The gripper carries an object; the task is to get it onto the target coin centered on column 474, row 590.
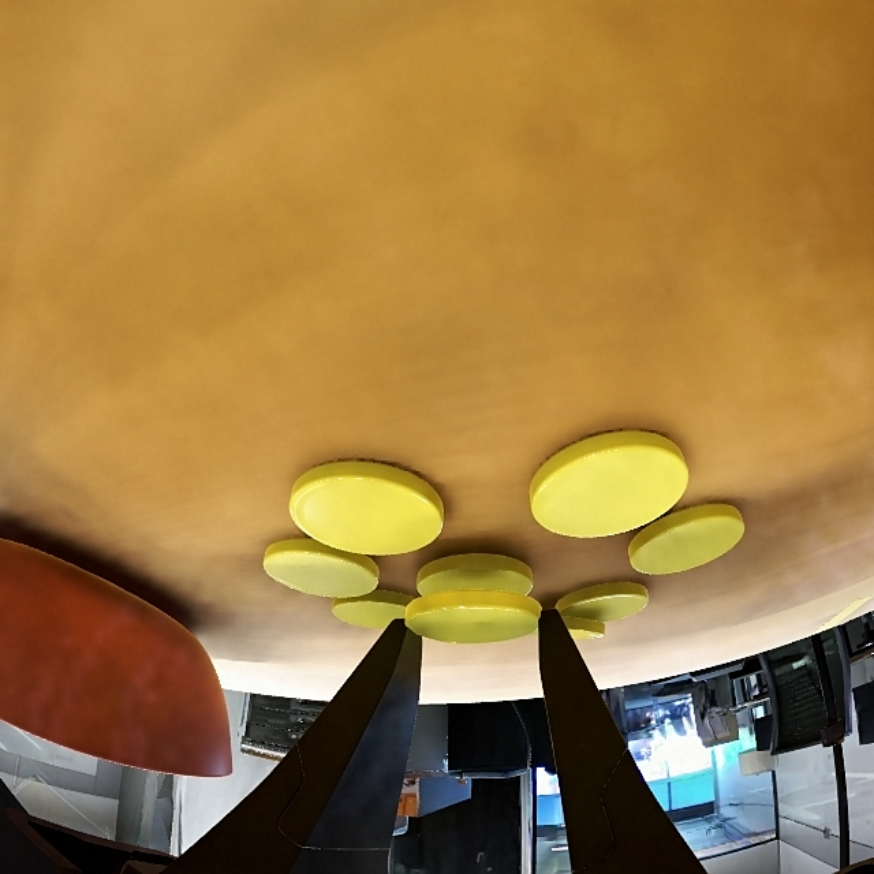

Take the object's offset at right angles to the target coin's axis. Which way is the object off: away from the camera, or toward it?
toward
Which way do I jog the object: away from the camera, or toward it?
away
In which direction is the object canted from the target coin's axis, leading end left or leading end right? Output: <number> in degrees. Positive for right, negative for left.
1
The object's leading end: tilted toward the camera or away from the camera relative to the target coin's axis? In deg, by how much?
0°
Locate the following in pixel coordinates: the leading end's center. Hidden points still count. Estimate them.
(473, 611)
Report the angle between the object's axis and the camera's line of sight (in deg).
72
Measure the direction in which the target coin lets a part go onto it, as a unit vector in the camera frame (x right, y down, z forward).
[0.02, -0.76, 0.65]
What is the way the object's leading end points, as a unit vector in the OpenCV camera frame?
[0.04, -0.77, 0.64]
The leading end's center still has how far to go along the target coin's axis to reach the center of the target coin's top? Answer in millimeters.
9.7 mm
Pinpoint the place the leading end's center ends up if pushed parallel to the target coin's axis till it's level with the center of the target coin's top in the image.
(473, 569)
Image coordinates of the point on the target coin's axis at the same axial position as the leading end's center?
(475, 628)
